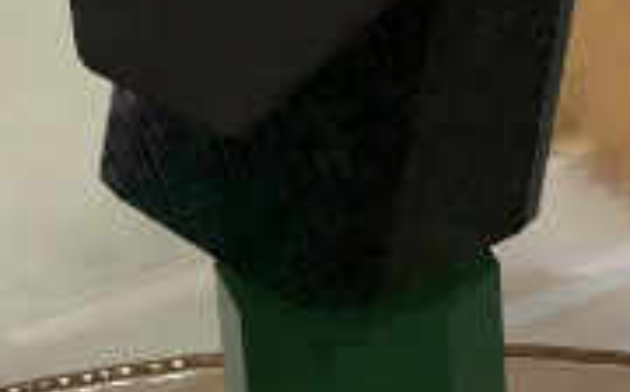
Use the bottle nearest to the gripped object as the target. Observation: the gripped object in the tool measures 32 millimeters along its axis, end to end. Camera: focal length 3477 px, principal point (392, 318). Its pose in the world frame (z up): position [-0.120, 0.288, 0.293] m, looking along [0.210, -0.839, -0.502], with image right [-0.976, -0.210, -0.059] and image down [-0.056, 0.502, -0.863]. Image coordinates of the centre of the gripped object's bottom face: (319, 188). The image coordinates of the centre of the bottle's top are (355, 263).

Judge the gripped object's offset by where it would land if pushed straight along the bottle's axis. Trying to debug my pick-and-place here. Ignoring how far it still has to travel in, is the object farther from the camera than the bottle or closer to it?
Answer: Farther
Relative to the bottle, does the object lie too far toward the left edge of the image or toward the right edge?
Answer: It lies too far toward the left edge.
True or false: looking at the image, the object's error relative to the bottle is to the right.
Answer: False
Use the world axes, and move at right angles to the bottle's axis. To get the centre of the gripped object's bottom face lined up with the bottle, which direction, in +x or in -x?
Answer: -x
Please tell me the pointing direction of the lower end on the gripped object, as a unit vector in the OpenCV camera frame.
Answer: [-0.15, 0.83, 0.54]
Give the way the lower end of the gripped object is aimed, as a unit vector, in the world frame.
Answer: [0.22, -0.01, -0.98]
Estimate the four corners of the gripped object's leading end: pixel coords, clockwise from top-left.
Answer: (67, 166), (314, 64), (566, 209), (326, 328)
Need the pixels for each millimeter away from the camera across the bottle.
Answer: 5.9
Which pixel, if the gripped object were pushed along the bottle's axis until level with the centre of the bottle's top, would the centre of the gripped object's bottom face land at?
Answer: (325, 257)
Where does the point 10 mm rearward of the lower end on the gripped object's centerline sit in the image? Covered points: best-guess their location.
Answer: (337, 83)
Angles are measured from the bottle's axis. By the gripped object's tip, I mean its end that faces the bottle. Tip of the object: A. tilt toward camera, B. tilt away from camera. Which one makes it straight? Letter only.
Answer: A
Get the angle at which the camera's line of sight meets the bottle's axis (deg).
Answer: 61 deg
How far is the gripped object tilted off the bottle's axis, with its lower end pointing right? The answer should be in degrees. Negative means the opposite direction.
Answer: -12
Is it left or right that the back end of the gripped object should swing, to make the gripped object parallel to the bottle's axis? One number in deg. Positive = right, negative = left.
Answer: -12
